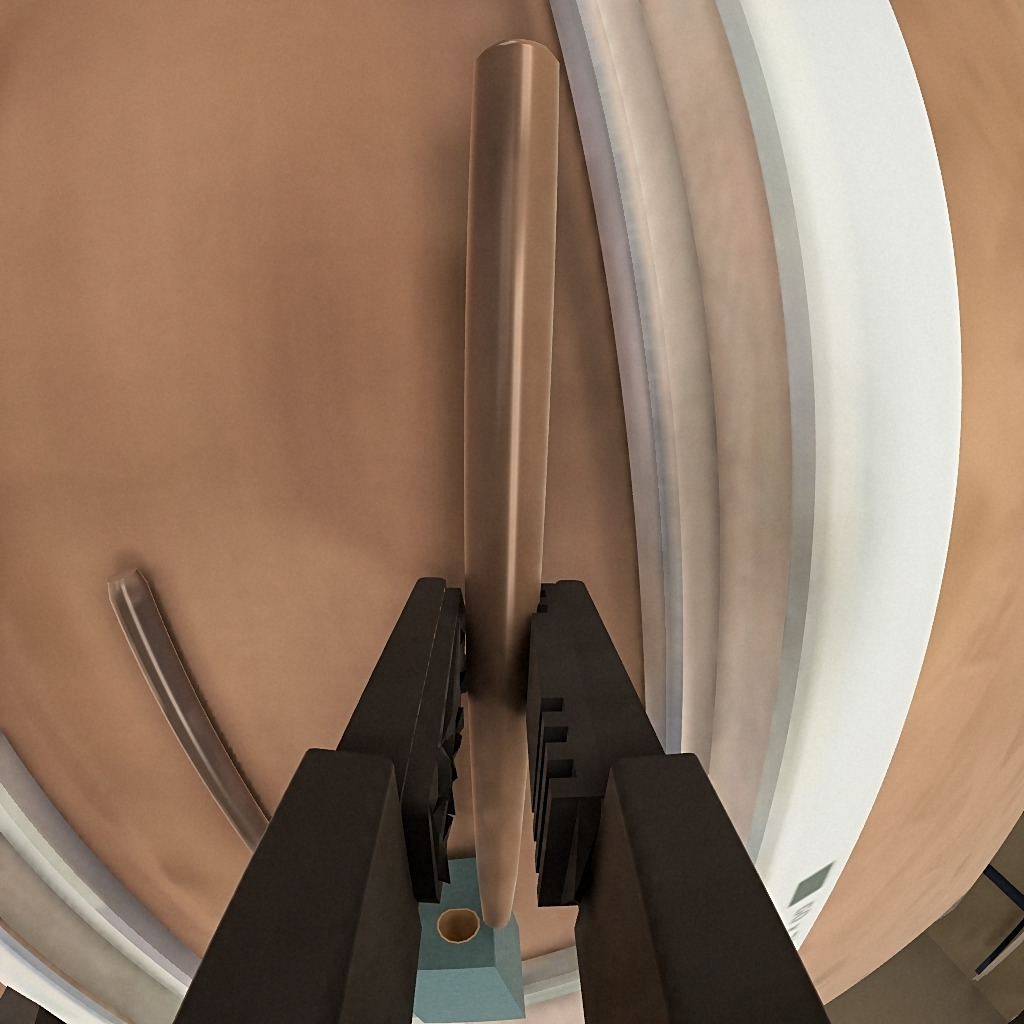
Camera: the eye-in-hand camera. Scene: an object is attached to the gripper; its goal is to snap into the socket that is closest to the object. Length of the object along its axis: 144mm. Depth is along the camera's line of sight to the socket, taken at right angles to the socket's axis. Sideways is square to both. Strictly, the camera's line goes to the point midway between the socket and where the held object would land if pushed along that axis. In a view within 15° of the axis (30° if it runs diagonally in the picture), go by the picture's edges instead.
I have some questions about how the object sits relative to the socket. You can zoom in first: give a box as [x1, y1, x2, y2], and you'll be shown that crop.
[400, 840, 580, 1020]
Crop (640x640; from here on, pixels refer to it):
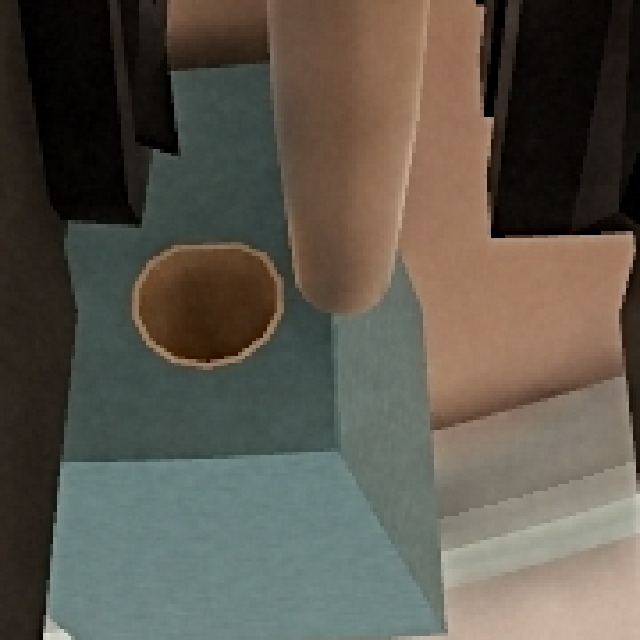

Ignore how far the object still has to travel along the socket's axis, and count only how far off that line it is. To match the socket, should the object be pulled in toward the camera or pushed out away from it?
Pushed out

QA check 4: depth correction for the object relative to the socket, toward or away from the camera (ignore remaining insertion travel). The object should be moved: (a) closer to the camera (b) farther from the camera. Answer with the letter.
b

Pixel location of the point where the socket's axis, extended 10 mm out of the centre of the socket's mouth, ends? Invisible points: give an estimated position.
[165, 230]

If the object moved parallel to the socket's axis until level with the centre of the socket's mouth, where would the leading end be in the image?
[352, 305]

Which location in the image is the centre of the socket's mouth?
[205, 301]

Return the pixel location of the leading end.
[342, 284]

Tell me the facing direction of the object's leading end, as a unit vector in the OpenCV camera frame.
[-0.03, 0.95, 0.32]

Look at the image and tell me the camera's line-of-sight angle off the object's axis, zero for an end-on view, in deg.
28°

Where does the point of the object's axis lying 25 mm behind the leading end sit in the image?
[345, 70]

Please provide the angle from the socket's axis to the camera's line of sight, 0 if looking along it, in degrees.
30°

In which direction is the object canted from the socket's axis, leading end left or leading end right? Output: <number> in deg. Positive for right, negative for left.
-10

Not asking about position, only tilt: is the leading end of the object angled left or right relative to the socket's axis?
Left
